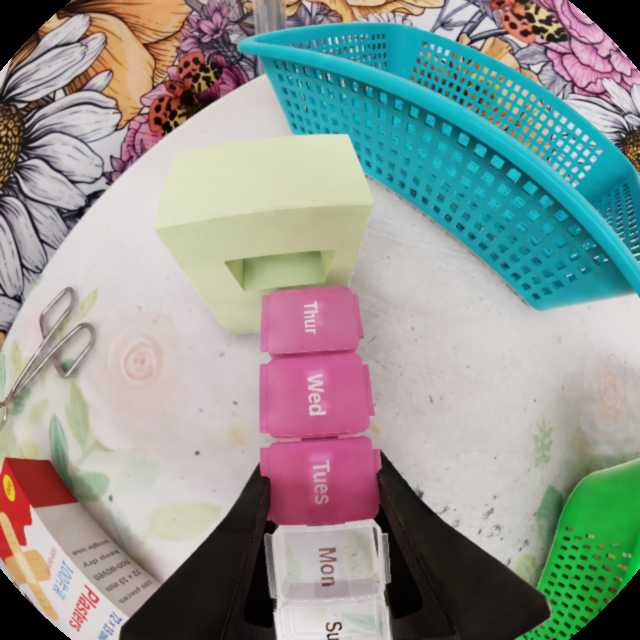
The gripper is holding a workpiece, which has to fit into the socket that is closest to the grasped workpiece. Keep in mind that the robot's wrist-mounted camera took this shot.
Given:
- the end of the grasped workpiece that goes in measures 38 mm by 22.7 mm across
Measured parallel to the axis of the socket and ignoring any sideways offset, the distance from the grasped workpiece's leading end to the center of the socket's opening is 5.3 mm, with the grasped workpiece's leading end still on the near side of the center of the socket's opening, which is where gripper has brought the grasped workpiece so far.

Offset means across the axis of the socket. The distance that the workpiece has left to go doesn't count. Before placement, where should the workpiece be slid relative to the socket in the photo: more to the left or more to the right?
It should be slid more to the left.
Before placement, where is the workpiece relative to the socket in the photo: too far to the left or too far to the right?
It's too far to the right.
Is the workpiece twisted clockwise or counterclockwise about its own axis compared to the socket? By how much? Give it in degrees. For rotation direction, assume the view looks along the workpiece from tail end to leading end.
counterclockwise, 3°
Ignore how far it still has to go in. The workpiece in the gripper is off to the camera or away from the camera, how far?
Away from the camera, 19 mm.
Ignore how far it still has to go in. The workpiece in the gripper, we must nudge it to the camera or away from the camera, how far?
To the camera, 19 mm.
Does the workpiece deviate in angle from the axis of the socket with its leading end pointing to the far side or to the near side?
far side
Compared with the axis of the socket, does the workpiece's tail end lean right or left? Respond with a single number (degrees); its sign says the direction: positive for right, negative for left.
-4
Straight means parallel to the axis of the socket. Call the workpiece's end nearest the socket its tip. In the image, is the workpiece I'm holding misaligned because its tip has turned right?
Yes
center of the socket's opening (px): (282,272)
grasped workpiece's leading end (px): (311,302)
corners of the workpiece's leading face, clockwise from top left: (269,290), (350,284), (347,313), (277,318)
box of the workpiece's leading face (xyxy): [269, 284, 350, 318]
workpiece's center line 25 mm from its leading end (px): (314,356)
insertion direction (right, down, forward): [-0.14, -0.93, 0.35]
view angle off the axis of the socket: 59°
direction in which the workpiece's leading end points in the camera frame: [-0.07, -0.87, 0.49]
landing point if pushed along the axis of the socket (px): (309,291)
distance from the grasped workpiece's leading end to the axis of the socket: 22 mm
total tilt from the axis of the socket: 9°
